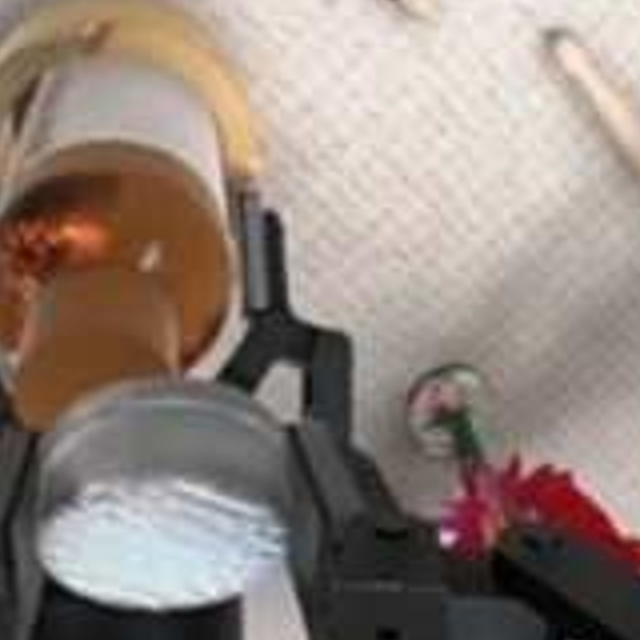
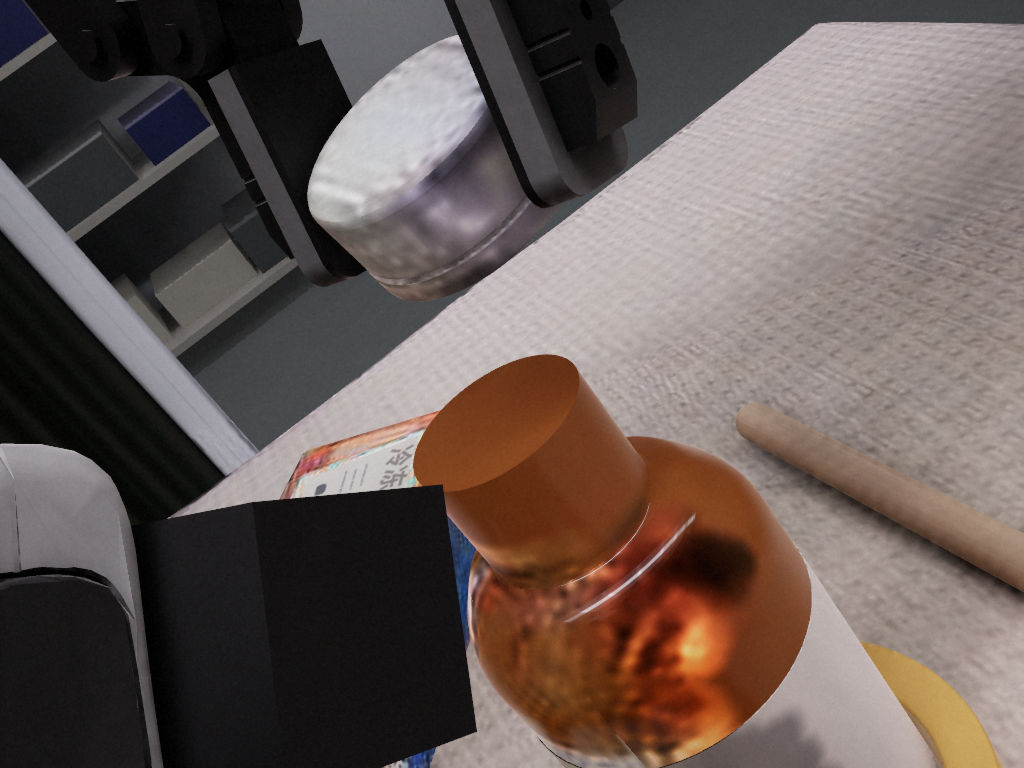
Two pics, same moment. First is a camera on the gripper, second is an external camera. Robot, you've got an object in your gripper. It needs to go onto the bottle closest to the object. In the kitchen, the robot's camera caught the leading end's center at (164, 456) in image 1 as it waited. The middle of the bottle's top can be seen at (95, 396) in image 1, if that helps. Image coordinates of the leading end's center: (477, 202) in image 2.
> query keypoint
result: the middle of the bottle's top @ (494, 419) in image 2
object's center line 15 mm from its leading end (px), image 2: (419, 138)
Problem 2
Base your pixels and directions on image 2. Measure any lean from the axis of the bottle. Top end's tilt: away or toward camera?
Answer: toward
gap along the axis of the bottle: 0.0340 m
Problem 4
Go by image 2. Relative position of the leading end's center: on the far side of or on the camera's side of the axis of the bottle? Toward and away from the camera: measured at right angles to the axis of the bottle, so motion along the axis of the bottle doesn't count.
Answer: far side
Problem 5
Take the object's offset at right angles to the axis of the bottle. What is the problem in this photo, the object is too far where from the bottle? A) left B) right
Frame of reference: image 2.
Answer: B
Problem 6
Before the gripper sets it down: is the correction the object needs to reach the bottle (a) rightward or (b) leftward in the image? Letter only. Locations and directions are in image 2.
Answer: b
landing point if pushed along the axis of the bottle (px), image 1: (158, 342)
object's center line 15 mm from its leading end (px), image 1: (166, 532)
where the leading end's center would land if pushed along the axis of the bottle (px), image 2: (579, 356)
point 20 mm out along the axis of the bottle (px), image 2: (432, 334)
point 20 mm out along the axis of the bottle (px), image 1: (92, 461)
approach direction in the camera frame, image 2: [0.51, 0.72, 0.46]
